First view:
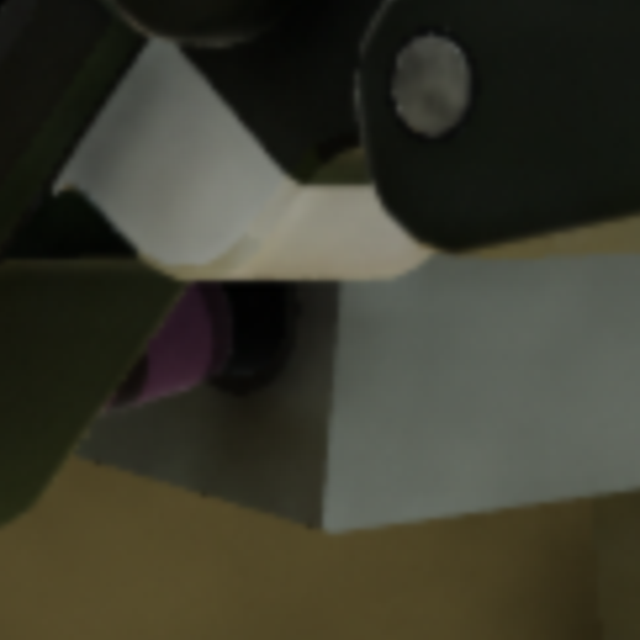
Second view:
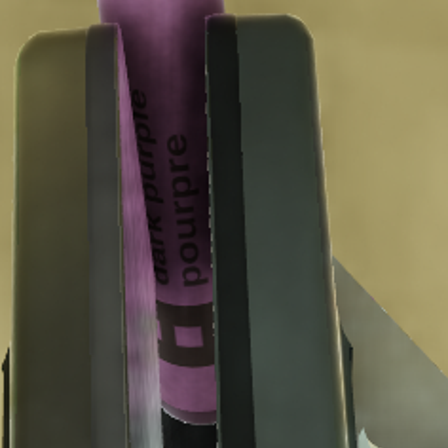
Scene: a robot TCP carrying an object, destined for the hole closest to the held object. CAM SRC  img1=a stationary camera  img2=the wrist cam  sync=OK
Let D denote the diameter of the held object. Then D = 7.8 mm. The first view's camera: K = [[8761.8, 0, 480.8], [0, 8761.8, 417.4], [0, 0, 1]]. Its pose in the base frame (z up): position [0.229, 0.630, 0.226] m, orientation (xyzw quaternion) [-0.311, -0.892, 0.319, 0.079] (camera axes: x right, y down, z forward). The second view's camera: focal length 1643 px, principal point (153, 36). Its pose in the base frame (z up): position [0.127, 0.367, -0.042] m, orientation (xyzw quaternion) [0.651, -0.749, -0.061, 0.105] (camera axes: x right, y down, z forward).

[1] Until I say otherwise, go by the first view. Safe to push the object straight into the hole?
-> Not yet. Swing the object's rear end 8 degrees up in the image and 7 degrees toward the camera, pivoting on its leading end. Then slide it straight in.
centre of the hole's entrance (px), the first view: (233, 301)
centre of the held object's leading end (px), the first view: (196, 313)
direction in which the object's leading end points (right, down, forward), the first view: [0.76, -0.24, 0.61]
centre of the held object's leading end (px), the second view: (204, 389)
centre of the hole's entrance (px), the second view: (208, 414)
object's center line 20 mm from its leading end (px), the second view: (181, 186)
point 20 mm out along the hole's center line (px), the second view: (195, 257)
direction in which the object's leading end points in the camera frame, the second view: [0.10, 0.81, 0.58]
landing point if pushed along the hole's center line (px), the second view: (206, 409)
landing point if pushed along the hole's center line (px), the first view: (232, 309)
